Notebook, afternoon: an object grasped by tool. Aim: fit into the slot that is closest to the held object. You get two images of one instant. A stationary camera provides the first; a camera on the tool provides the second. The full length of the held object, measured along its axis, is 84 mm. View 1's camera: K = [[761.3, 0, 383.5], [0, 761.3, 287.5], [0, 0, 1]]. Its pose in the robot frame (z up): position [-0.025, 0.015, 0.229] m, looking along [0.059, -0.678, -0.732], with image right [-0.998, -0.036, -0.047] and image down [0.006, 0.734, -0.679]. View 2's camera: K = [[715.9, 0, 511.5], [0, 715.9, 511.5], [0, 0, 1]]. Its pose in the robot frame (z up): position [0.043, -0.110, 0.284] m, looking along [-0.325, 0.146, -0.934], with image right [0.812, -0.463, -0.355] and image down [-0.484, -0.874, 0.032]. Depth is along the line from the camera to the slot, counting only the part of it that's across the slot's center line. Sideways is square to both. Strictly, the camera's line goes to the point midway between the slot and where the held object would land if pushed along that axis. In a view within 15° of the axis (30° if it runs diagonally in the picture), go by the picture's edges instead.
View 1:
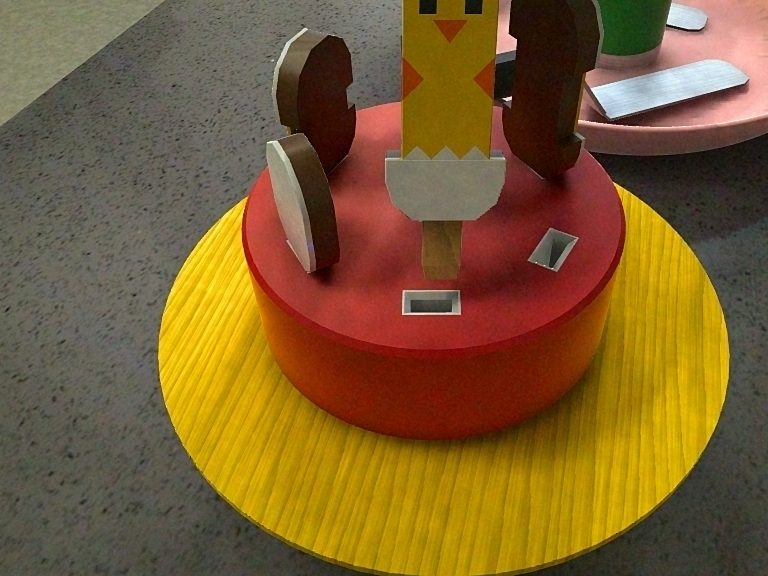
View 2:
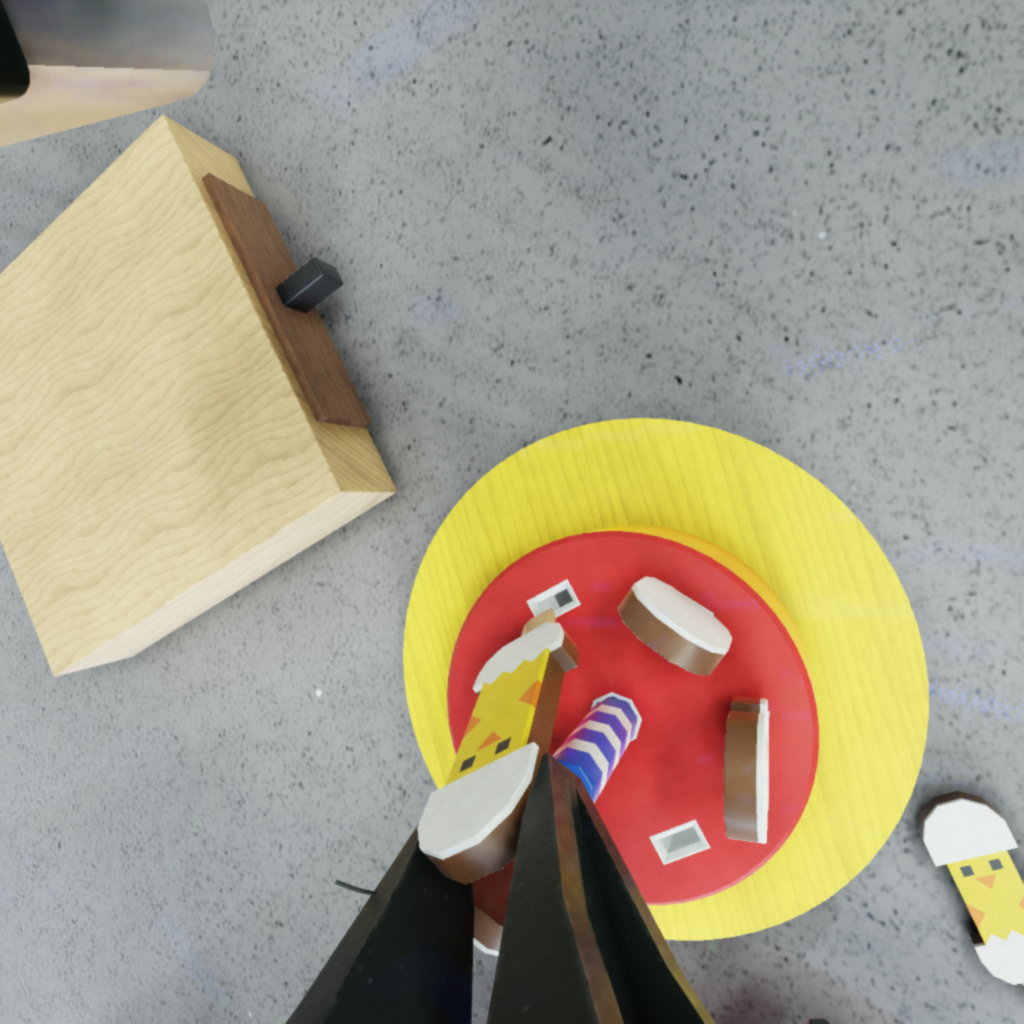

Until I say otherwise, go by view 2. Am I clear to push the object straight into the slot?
Not yet. Swing the object's back end 22 degrees toward the top of the picture, pivoting on its leading end. Twist it 2 degrees clockwise, as seen from its back end. Move the object 1.6 mm toward the top of the picture and 2.2 mm nearer to the camera. Then slide it straight in.
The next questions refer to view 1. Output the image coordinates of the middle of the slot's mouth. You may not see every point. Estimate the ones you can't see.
[431, 302]
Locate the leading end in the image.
[440, 278]
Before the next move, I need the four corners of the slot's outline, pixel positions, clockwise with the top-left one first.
[406, 293], [455, 293], [456, 311], [406, 311]
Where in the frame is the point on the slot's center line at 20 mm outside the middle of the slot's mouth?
[431, 242]
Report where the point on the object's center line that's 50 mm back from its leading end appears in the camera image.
[447, 60]
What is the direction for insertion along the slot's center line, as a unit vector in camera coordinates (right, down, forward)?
[0.05, 0.68, 0.73]
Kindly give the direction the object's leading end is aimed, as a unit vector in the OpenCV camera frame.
[0.00, 0.90, 0.43]
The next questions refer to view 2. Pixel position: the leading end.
[542, 615]
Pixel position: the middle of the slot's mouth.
[553, 602]
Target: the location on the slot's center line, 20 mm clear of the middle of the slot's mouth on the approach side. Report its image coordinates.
[529, 614]
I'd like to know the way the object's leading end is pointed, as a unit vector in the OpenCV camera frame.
[0.18, -0.36, 0.91]
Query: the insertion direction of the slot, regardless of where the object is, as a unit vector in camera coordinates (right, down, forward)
[0.36, -0.03, 0.93]
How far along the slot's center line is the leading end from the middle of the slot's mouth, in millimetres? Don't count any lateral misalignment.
6.6 mm
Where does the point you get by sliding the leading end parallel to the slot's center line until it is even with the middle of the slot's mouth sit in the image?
[549, 611]
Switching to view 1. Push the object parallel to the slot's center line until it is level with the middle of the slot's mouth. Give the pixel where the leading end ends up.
[440, 297]
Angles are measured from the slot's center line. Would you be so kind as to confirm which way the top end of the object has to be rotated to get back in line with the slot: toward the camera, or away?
Toward
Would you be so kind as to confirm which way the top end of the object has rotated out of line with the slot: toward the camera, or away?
Away
